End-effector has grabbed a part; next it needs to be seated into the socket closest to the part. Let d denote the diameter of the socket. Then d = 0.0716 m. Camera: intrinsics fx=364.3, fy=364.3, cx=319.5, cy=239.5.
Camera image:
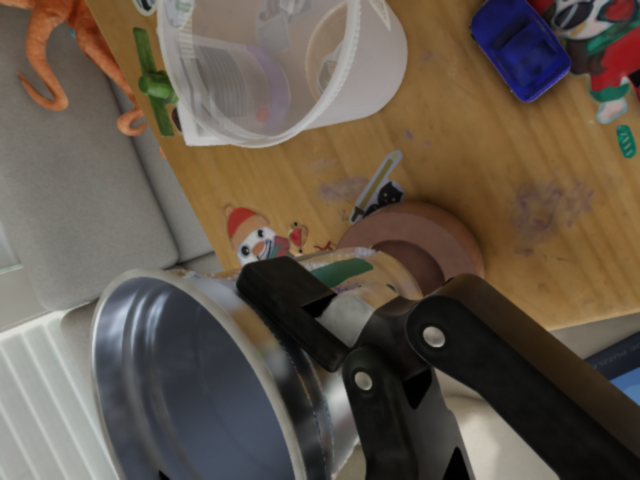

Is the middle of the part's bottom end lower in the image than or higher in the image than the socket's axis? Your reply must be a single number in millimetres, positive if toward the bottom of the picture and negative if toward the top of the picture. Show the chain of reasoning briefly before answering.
Leading end at (369, 305), socket at (398, 284)
Gap along the axis ≈ 83.0 mm
Pushed straight in, it lands at (408, 259)
Its miss has a component of 26.8 px toward the top of the picture
Scale that way ≈ 1.22 px/mm
Offset = 26.8 / 1.22 = 22.0 mm
Final answer: -22.0

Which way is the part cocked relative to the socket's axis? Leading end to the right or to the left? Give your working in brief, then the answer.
Leading end at (369, 305)
50 mm back along its center line: (317, 339)
If it were straight, that would be at (328, 353)
The difference has a component of 11.9 px to the left
At about 2.1 px/mm, that's 11.9 / 2.1 = 5.7 mm
Its rear end leans asin(5.7 / 50) = 7° that way, so its leading end points to the right
Final answer: right

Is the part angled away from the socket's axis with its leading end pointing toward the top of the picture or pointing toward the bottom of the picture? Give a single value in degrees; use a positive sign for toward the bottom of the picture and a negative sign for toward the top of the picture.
6
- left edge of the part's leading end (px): (320, 291)
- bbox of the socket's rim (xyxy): [355, 239, 446, 326]
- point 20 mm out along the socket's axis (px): (390, 294)
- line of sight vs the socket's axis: 28°
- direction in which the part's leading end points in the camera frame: [0.57, -0.15, 0.81]
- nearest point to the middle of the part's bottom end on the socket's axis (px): (356, 337)
